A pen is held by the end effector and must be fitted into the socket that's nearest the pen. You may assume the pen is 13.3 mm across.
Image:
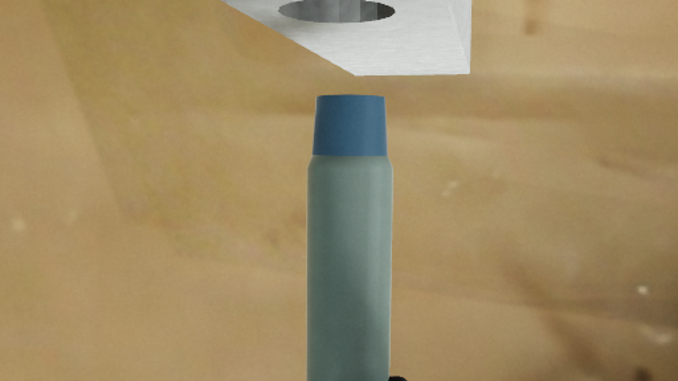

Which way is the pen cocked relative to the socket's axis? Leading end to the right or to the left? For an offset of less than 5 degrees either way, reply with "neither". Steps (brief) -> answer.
Leading end at (350, 97)
30 mm back along its center line: (348, 288)
If it were straight, that would be at (348, 288)
The difference has a component of 0.4 px to the right
At about 6.33 px/mm, that's 0.4 / 6.33 = 0.1 mm
Its back end leans asin(0.1 / 30) = 0° that way
=> neither
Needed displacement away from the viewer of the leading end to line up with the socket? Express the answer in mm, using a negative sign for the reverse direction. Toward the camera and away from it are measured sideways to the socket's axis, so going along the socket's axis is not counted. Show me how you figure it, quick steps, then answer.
Leading end at (350, 97), socket at (336, 11)
Gap along the axis ≈ 12.9 mm
Pushed straight in, it lands at (351, 12)
Its miss has a component of 0.7 px away from the viewer
Scale that way ≈ 1.36 px/mm
Offset = 0.7 / 1.36 = 0.5 mm
=> -0.5
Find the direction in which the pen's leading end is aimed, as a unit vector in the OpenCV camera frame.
[0.01, -1.00, -0.07]
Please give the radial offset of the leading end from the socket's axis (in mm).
2.3
